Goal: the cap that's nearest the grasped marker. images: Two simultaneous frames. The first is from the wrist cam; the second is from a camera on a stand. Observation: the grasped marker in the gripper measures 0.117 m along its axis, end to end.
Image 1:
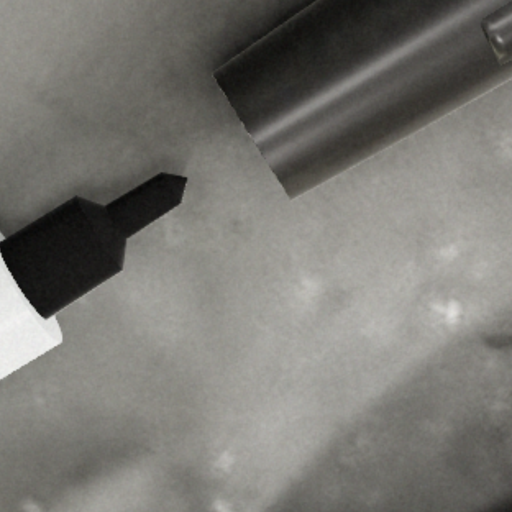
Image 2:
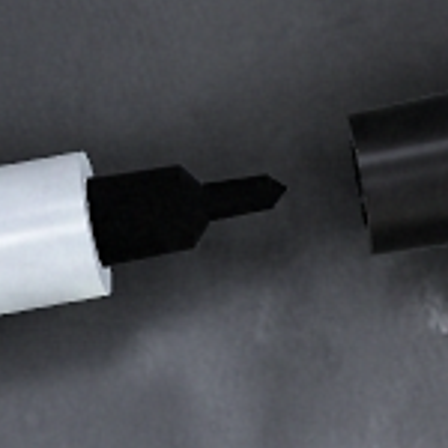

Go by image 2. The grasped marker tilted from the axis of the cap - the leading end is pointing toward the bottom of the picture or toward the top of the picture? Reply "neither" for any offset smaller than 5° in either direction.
neither
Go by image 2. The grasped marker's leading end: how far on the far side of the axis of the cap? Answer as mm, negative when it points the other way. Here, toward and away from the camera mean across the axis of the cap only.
-1
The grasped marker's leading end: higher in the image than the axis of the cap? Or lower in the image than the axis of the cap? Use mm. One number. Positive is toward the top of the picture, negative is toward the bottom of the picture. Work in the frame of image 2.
1
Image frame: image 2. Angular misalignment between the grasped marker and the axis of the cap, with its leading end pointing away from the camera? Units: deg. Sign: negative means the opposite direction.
1
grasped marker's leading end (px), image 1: [187, 177]
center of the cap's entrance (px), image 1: [251, 137]
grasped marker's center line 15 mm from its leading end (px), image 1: [69, 252]
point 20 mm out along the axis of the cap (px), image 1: [91, 235]
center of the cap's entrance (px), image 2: [359, 185]
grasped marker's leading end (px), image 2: [287, 188]
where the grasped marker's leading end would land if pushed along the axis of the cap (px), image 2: [358, 175]
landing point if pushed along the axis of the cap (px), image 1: [251, 138]
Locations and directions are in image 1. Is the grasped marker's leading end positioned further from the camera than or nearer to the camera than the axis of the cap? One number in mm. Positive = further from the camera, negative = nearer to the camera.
-2
